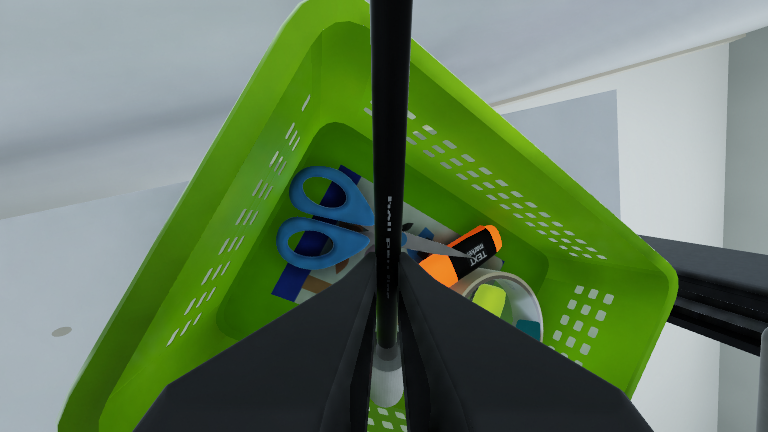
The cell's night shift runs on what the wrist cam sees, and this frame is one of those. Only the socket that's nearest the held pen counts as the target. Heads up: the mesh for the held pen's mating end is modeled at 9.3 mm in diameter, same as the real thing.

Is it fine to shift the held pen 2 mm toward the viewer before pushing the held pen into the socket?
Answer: No. Swing the held pen's rear end 4° toward the viewer, pivoting on its leading end. Then make that move, and guide it straight in.
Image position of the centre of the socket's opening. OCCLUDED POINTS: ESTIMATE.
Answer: [387, 348]
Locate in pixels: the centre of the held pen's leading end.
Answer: [386, 340]
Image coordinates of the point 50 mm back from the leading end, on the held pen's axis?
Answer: [387, 261]
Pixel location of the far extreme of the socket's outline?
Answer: [387, 337]
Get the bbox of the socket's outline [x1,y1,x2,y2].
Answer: [375, 337, 399, 361]
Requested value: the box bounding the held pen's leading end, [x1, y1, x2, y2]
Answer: [376, 331, 396, 349]
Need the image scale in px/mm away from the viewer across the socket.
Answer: 2.1
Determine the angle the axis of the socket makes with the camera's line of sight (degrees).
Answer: 26°
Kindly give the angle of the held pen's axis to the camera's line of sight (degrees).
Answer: 32°
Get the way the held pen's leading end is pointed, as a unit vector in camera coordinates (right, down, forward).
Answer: [0.00, 0.84, 0.54]
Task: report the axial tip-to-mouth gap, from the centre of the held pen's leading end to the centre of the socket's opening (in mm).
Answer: 4 mm
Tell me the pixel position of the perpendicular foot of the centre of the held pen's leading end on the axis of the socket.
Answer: [387, 344]
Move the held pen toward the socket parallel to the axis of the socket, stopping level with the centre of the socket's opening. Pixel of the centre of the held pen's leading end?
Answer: [386, 344]
